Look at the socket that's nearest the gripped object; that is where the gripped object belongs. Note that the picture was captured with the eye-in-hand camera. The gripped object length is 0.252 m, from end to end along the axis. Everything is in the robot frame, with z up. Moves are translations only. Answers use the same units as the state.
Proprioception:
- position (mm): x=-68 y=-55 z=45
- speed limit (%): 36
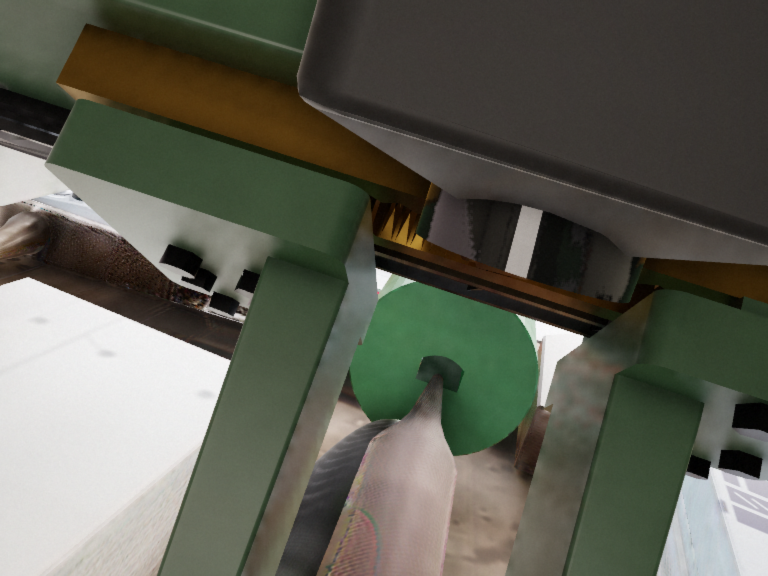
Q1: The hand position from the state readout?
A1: x=-68 y=-55 z=45

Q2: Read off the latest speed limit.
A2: 36%
